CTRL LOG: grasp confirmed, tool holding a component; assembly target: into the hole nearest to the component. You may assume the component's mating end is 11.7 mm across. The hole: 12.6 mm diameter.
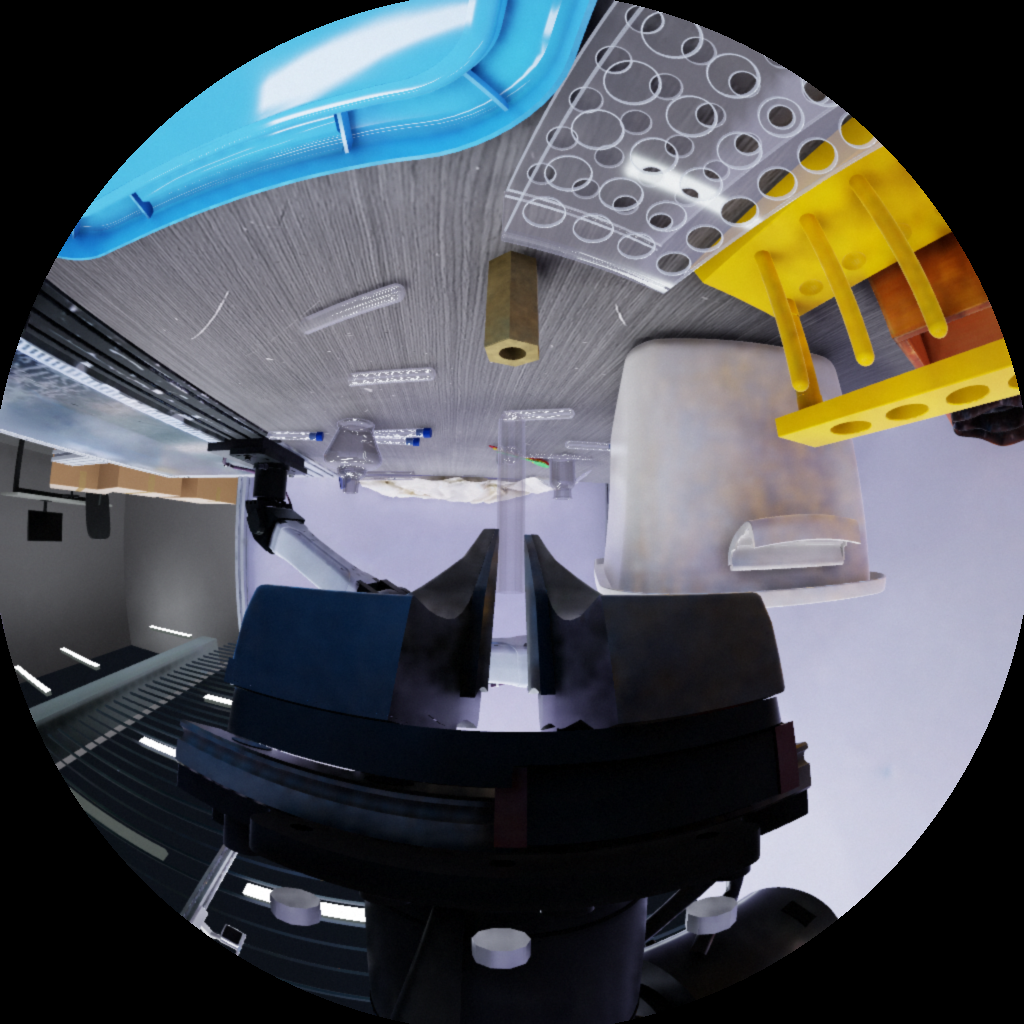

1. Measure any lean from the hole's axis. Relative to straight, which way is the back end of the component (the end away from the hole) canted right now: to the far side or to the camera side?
Camera side
